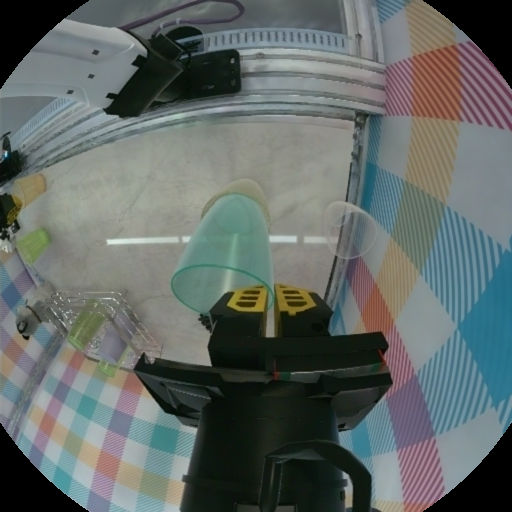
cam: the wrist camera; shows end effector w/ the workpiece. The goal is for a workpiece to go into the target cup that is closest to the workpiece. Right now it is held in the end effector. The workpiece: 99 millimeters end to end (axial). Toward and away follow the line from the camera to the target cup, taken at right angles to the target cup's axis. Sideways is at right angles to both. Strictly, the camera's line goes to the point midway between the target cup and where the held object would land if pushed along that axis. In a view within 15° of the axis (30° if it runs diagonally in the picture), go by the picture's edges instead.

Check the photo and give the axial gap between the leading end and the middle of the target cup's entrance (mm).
8.8 mm
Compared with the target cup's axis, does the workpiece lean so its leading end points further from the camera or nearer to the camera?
nearer
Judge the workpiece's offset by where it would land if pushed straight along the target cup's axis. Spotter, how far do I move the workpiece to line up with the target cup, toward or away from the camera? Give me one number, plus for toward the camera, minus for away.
-18.0 mm
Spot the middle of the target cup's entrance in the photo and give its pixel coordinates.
(234, 225)
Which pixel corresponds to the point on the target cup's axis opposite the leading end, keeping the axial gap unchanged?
(233, 228)
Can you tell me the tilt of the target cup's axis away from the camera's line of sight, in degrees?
27 deg
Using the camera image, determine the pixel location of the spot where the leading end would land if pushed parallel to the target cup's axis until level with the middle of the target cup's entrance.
(238, 211)
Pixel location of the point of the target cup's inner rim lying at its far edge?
(225, 252)
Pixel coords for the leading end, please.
(237, 214)
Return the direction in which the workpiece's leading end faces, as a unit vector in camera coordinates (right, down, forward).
[0.06, -0.76, 0.65]
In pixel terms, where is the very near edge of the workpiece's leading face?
(245, 194)
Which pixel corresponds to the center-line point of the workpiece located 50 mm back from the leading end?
(230, 249)
